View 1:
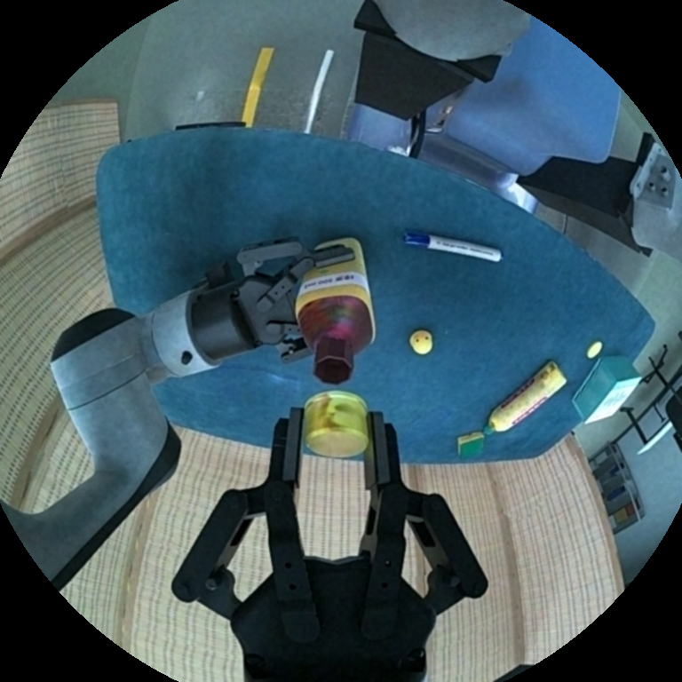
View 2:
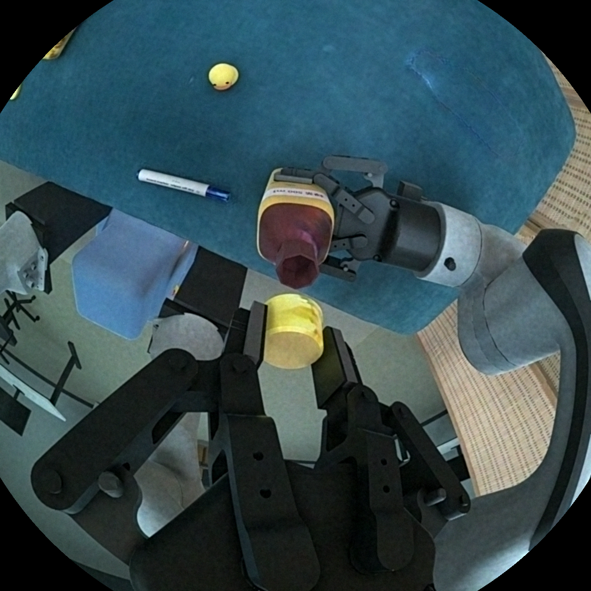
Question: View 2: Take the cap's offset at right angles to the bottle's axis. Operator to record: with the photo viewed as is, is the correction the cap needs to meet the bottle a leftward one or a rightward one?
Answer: Rightward
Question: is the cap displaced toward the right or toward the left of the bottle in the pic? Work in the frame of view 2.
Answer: toward the left
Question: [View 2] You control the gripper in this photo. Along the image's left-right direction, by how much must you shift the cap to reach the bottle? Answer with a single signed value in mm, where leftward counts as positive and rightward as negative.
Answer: -5.0 mm
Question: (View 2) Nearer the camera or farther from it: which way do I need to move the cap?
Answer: Nearer the camera.
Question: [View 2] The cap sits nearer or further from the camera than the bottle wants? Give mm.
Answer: Further, 4.8 mm.
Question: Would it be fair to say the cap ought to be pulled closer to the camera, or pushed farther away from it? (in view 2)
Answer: pulled
